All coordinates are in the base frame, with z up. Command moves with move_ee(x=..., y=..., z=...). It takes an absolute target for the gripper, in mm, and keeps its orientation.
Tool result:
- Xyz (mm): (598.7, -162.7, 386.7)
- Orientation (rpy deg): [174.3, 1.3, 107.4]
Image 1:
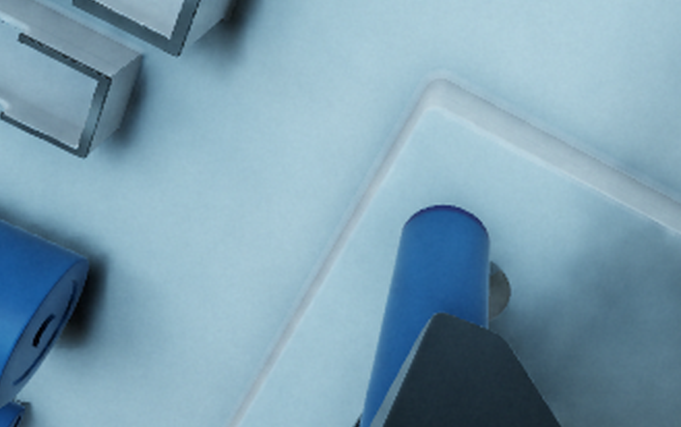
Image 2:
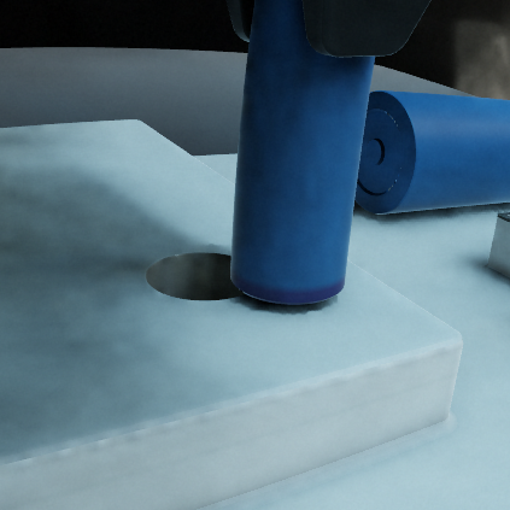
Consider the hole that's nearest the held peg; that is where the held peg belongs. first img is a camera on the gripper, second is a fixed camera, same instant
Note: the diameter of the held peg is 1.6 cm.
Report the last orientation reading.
[174.3, 1.3, 107.4]

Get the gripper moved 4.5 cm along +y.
move_ee(x=598.7, y=-117.7, z=386.7)

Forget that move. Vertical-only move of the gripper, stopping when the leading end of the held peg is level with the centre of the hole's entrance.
move_ee(x=598.7, y=-162.7, z=385.5)
